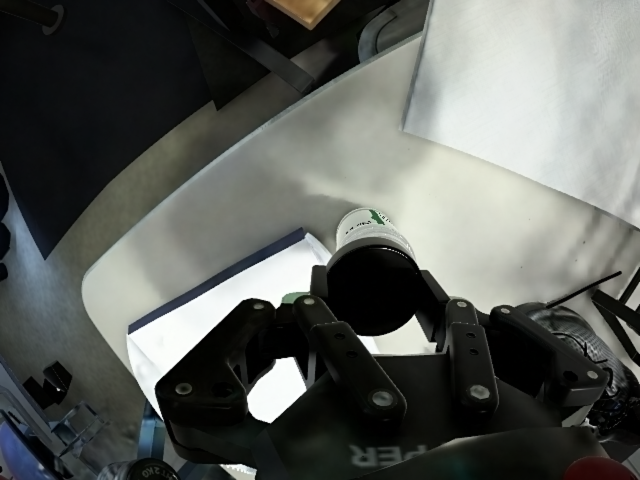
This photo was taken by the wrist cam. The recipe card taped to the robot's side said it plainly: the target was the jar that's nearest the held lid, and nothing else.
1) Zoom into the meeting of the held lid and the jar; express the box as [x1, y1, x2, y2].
[260, 180, 450, 370]
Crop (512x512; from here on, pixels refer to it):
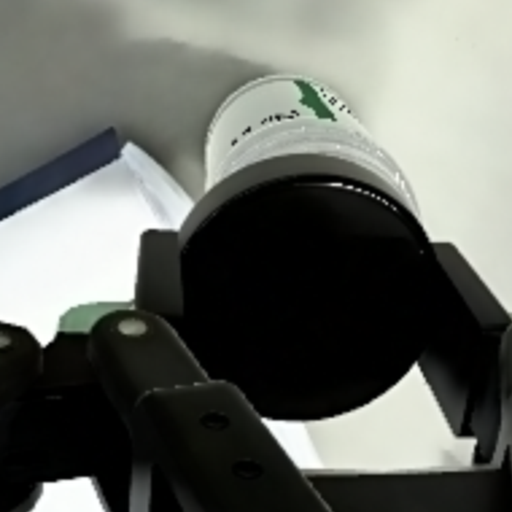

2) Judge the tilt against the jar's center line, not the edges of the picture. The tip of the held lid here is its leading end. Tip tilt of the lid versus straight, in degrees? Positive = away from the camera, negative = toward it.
-5°

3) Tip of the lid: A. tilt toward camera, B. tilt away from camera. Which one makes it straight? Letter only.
B

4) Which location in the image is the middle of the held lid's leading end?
(298, 278)

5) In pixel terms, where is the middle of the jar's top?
(320, 257)

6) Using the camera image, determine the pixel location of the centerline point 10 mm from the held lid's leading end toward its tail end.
(305, 301)

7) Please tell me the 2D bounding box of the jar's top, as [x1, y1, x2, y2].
[213, 152, 423, 353]

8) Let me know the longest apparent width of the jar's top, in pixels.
214 px

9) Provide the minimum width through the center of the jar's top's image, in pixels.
199 px

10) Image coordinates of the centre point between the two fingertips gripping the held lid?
(293, 277)

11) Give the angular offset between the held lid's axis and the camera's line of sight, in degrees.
26°

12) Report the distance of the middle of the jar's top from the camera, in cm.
17.8 cm

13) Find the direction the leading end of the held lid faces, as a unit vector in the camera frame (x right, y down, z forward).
[0.02, -0.29, 0.96]

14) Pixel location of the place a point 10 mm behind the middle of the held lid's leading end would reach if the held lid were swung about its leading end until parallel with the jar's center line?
(303, 297)

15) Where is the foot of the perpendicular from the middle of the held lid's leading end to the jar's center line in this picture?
(325, 272)

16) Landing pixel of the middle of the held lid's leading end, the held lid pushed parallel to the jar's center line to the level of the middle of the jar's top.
(294, 262)

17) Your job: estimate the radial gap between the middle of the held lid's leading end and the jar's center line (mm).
5 mm
